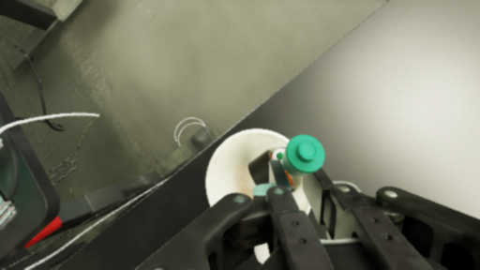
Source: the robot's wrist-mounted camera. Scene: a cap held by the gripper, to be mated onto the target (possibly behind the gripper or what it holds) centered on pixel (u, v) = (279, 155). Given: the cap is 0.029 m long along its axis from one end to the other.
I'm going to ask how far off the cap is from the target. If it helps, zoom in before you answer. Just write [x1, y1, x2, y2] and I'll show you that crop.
[250, 130, 350, 230]
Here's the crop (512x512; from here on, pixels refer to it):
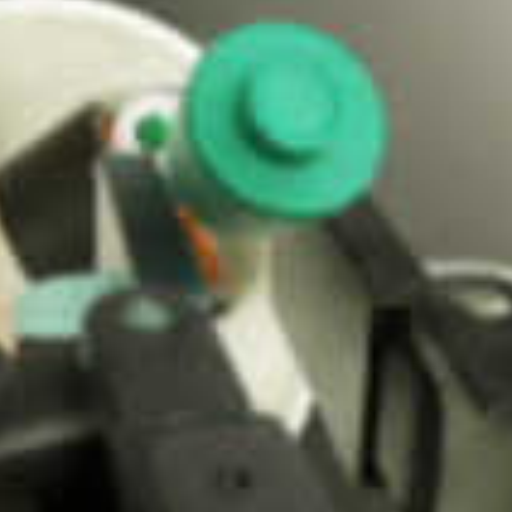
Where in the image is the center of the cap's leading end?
(237, 166)
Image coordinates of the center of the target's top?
(151, 131)
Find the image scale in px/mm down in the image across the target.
7.7
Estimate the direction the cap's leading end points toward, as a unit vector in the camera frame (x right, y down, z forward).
[0.00, 0.32, 0.95]
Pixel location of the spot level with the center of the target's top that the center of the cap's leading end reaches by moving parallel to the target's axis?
(258, 148)
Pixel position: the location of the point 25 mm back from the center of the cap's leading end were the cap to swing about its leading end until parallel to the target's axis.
(211, 187)
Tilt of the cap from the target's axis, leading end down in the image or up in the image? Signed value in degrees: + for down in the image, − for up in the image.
18
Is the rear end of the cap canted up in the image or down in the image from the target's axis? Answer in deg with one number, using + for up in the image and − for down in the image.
18
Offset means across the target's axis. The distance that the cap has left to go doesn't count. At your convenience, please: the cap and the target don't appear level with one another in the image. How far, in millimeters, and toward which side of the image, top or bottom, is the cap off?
Toward the bottom, 2.0 mm
